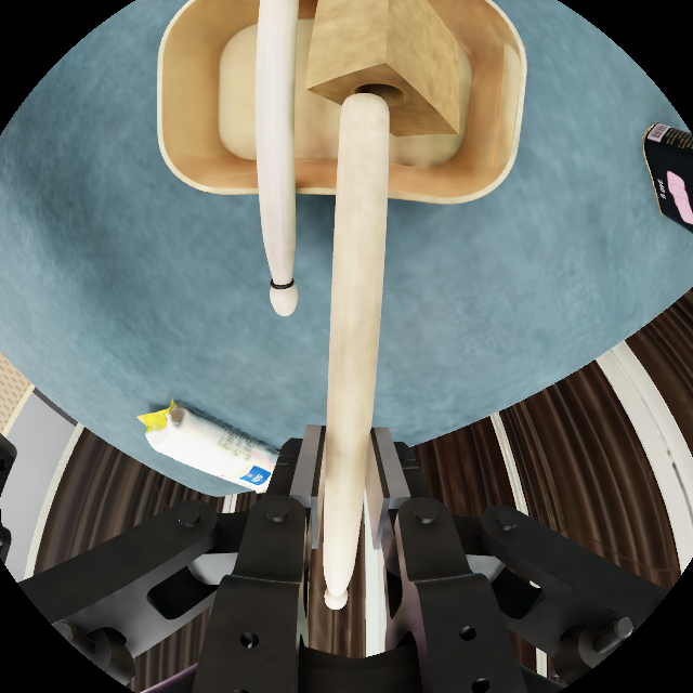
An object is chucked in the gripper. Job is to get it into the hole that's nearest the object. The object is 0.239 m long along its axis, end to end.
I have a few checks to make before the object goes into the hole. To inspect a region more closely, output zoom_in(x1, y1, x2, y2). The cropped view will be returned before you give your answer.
zoom_in(250, 60, 470, 280)
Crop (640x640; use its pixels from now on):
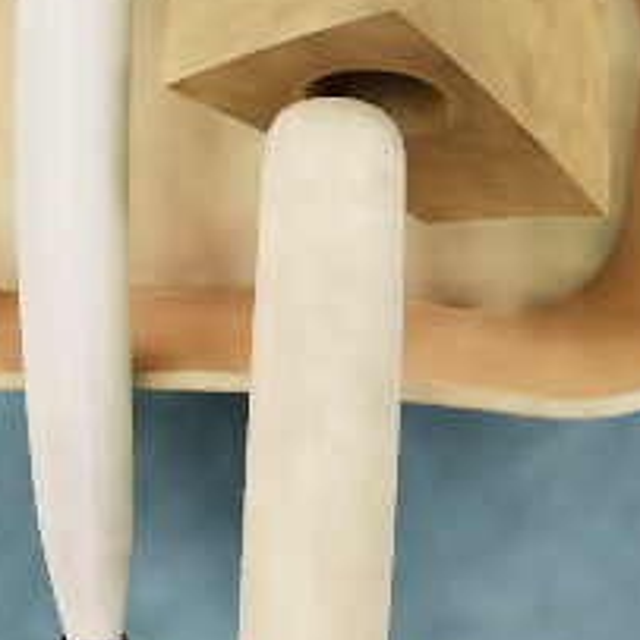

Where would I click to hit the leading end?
(335, 122)

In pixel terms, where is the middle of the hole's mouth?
(377, 104)

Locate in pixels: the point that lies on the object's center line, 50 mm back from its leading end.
(315, 521)

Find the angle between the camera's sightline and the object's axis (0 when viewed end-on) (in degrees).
52°

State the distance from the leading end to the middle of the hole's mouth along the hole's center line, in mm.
3.4 mm

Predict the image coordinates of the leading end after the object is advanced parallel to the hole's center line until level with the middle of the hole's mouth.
(337, 99)

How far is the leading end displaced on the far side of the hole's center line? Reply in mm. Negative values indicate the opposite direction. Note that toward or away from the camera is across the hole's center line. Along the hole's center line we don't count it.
-0.7

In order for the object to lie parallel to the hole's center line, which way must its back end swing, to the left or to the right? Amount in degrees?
left, 1°

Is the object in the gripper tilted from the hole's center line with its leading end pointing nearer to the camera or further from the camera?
further

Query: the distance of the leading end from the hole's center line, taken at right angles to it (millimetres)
4.5 mm
